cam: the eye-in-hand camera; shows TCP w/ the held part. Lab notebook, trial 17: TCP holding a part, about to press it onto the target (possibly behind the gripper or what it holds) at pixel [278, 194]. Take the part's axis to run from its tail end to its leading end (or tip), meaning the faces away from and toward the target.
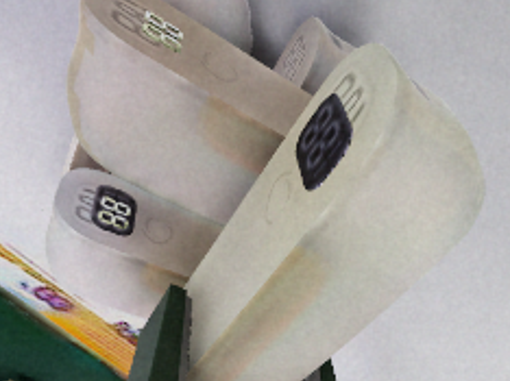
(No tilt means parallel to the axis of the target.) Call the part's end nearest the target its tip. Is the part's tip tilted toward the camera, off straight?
No.
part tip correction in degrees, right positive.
2
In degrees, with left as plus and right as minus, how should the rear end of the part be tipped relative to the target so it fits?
+2°
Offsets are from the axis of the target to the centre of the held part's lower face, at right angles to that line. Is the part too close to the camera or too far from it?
Too far
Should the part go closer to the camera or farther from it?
Closer
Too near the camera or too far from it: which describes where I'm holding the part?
Too far from it.
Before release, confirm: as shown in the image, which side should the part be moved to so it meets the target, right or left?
Right
